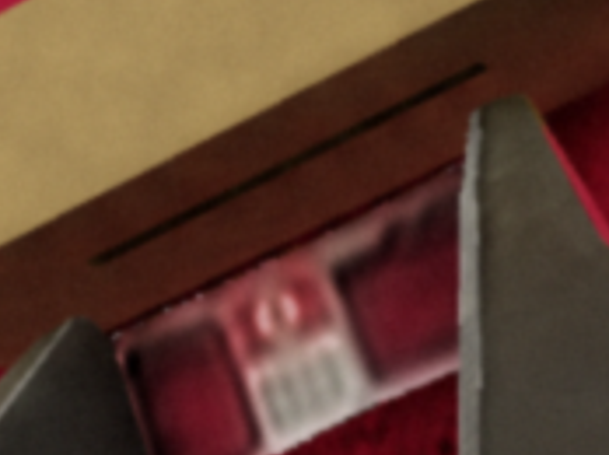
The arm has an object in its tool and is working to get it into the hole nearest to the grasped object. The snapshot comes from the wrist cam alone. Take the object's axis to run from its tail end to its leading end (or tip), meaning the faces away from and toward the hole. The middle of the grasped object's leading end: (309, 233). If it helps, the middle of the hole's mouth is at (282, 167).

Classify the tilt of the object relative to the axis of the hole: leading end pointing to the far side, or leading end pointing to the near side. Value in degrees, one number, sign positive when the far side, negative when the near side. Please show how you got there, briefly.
If it were straight, the object would be seen about 76° from end-on
It's seen about 86° from end-on
Its tail end leans 86 - 76 = 10° to the far side, so its leading end points to the near side
Final answer: -10
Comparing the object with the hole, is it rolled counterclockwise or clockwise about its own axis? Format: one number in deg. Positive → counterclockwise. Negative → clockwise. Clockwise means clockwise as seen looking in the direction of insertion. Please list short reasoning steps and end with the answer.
Across its leading end, its midline runs from (107, 331) to (512, 135)
Matched to the hole, that would run from (121, 327) to (509, 134)
So it's rolled about 9° clockwise
Final answer: -9
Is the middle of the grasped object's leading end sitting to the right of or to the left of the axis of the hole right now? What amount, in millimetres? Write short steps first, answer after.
Leading end at (309, 233), hole at (282, 167)
Gap along the axis ≈ 6.6 mm
Pushed straight in, it lands at (286, 166)
Its miss has a component of 4.6 px right
Scale that way ≈ 10.43 px/mm
Offset = 4.6 / 10.43 = 0.4 mm
Final answer: right, 0.4 mm
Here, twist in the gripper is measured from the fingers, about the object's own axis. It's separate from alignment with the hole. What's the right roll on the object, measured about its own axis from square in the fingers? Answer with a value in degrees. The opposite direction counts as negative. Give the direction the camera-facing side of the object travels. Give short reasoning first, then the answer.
Across its leading end, its midline runs from (107, 331) to (512, 135)
Square in the fingers, that would run from (122, 327) to (508, 134)
So it's rolled about 10° right
Final answer: 10
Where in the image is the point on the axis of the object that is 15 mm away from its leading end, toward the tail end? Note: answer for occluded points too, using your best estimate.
(377, 400)
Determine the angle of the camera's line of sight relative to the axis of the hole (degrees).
73 deg
